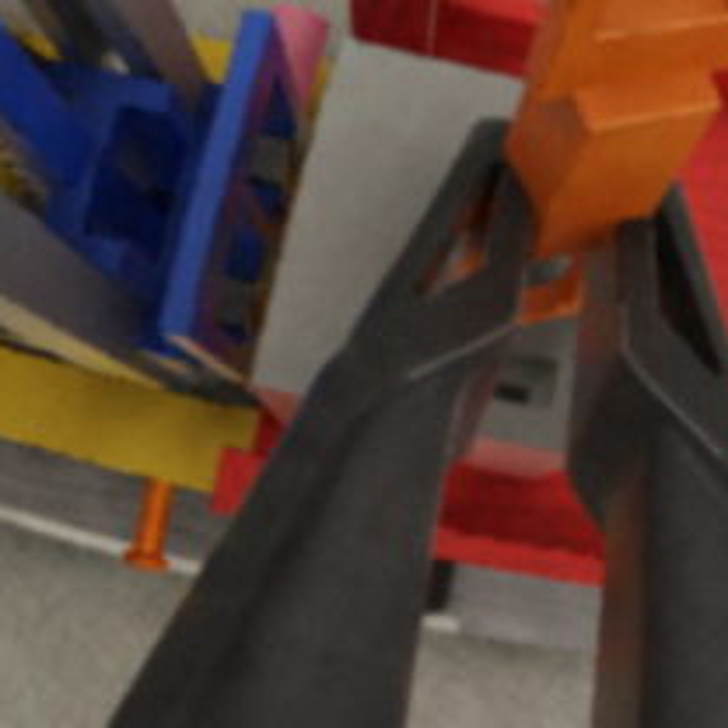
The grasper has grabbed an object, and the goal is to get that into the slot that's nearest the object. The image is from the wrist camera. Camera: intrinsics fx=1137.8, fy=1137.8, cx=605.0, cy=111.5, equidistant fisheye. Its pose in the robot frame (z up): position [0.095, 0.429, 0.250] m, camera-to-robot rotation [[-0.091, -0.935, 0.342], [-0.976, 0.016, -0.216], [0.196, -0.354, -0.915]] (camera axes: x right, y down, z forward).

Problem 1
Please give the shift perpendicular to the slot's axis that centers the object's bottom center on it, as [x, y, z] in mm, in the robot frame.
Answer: [-5.3, 4.2, 0.0]

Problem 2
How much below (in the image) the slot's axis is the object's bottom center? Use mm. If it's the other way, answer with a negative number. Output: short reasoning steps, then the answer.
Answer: Bottom at (512, 313), slot at (474, 368)
Gap along the axis ≈ 1.7 mm
Pushed straight in, it lands at (511, 316)
Its miss has a component of 53.6 px toward the top of the picture
Scale that way ≈ 9.45 px/mm
Offset = 53.6 / 9.45 = 5.7 mm
So: -5.7

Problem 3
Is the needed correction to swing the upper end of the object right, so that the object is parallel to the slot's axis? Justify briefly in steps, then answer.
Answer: Bottom at (512, 313)
50 mm back along its center line: (645, 39)
If it were straight, that would be at (609, 162)
The difference has a component of 40.1 px right
At about 15.4 px/mm, that's 40.1 / 15.4 = 2.6 mm
Its upper end leans asin(2.6 / 50) = 3° that way, so its bottom points left
So: No

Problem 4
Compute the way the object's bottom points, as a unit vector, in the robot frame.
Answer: [-0.17, 0.07, -0.98]

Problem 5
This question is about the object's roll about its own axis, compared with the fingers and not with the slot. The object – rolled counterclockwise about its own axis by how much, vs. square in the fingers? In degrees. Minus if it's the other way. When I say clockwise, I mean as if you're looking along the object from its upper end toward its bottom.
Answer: 28

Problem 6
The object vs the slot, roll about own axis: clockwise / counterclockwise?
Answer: Counterclockwise

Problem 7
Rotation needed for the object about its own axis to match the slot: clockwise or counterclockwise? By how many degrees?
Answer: Clockwise, 27°

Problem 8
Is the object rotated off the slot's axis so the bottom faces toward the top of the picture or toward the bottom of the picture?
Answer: Down

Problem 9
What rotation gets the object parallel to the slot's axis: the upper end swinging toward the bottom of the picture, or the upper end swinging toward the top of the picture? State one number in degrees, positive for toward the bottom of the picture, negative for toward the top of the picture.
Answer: 10
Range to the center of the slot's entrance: 11.8 cm
